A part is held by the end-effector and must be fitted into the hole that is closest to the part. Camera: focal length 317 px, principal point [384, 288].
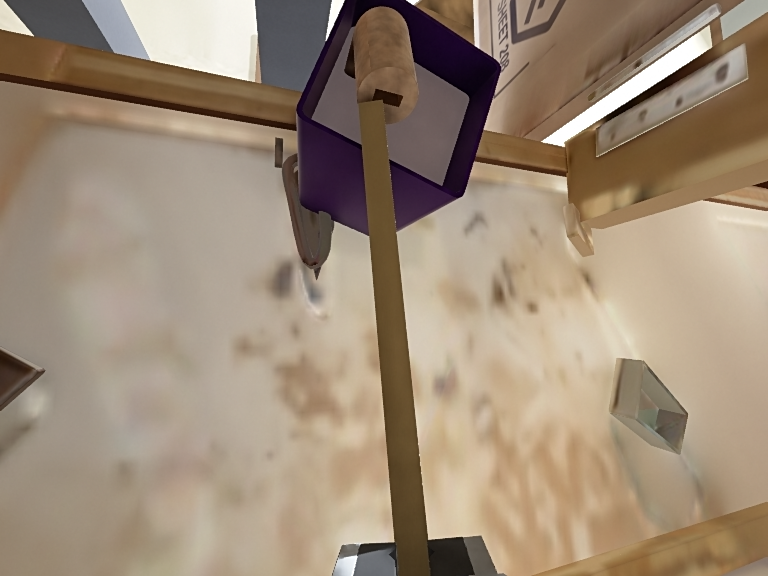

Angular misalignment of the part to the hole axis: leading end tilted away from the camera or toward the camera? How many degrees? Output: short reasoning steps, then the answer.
Leading end at [370, 104]
50 mm back along its center line: [382, 230]
If it were straight, that would be at [380, 218]
The difference has a component of 14.8 px away from the camera
At about 1.78 px/mm, that's 14.8 / 1.78 = 8.3 mm
Its rear end leans asin(8.3 / 50) = 10° that way, so its leading end points toward the camera
Final answer: 10° toward
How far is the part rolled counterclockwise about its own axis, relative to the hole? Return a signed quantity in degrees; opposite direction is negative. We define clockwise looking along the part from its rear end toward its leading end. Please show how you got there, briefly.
Across its leading end, its midline runs from [358, 106] to [383, 102]
Matched to the hole, that would run from [359, 102] to [382, 106]
So it's rolled about 24° counterclockwise
Final answer: +24
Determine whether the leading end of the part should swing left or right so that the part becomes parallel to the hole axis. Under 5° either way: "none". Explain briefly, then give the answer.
Leading end at [370, 104]
50 mm back along its center line: [382, 230]
If it were straight, that would be at [380, 218]
The difference has a component of 0.2 px right
At about 3.12 px/mm, that's 0.2 / 3.12 = 0.1 mm
Its rear end leans asin(0.1 / 50) = 0° that way
Final answer: none
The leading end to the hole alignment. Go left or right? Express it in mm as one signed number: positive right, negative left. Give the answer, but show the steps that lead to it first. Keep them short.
Leading end at [370, 104], hole at [387, 98]
Gap along the axis ≈ 2.4 mm
Pushed straight in, it lands at [370, 100]
Its miss has a component of 17.3 px left
Scale that way ≈ 2.7 px/mm
Offset = 17.3 / 2.7 = 6.4 mm
Final answer: +6.4
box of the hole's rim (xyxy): [372, 88, 403, 107]
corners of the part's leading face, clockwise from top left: [358, 103], [382, 99], [383, 105], [359, 109]
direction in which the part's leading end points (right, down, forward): [-0.09, -0.97, 0.23]
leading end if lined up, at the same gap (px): [388, 102]
